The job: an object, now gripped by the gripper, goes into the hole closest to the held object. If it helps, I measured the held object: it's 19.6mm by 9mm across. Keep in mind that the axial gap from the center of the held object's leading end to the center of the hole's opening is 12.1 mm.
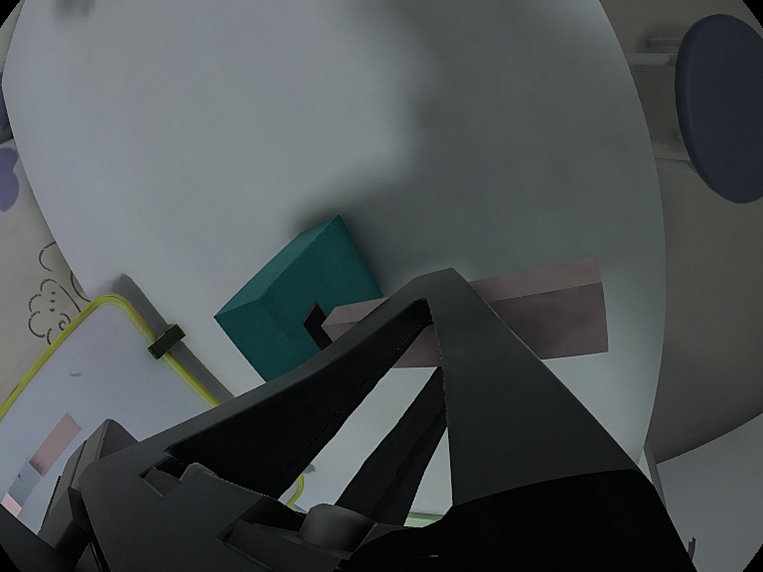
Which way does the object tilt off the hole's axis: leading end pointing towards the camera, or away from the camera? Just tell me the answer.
Away

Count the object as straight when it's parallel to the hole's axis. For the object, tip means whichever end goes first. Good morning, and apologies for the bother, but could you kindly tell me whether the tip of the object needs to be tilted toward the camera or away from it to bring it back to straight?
Toward

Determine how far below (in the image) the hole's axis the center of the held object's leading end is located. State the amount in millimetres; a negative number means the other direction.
2

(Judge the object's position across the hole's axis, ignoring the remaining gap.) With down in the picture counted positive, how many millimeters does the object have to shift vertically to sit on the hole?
-2 mm

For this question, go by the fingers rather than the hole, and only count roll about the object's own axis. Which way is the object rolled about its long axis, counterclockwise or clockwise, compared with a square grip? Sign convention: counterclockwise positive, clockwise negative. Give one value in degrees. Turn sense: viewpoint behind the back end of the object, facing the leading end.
1

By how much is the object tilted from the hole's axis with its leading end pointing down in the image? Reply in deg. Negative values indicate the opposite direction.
-6

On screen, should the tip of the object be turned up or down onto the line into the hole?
down

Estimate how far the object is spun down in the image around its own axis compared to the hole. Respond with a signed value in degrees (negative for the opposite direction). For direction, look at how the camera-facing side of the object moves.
2

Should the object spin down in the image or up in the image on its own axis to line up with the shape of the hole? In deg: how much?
2° up

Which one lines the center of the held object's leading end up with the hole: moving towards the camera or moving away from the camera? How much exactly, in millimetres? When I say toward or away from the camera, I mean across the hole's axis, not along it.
7 mm away

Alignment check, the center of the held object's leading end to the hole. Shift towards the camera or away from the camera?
Away

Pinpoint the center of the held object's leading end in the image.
[344, 338]

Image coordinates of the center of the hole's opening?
[327, 337]

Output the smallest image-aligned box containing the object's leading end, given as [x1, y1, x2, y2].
[320, 306, 365, 368]

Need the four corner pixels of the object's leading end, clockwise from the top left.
[335, 306], [365, 349], [354, 368], [320, 325]

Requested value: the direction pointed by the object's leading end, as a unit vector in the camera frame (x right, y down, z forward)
[-0.78, 0.17, 0.61]

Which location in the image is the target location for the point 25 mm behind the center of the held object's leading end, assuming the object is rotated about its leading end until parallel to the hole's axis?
[415, 320]

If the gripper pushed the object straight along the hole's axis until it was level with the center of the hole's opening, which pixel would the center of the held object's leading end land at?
[316, 345]

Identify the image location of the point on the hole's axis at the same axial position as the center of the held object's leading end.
[354, 331]

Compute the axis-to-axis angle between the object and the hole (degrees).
14
